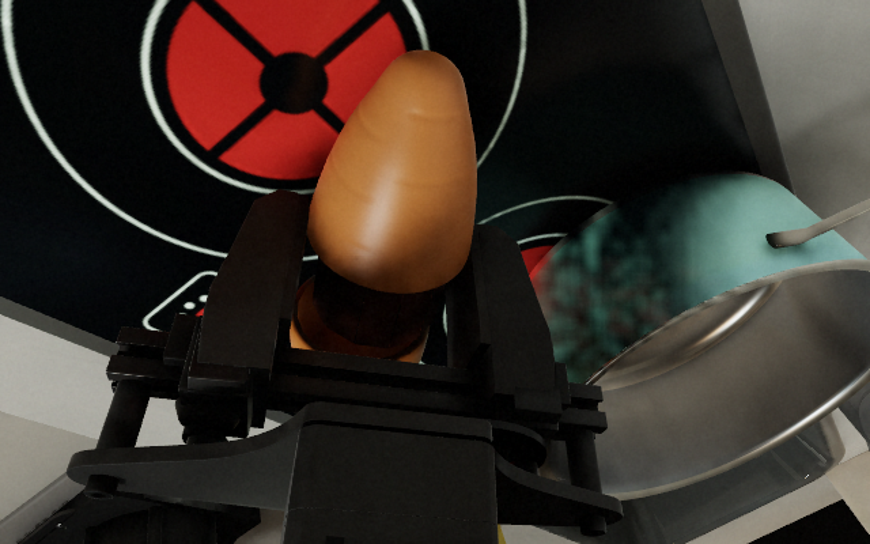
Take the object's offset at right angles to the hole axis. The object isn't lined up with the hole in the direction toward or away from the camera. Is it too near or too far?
Too near
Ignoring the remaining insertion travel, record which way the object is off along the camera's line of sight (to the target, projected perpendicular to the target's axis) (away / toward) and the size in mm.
Toward, 2 mm
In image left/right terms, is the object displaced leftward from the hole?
No
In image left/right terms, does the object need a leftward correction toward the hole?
Yes
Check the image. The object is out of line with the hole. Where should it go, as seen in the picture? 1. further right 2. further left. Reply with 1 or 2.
2
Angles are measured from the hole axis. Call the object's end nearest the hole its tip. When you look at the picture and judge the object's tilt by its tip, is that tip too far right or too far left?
The tip is too far left.
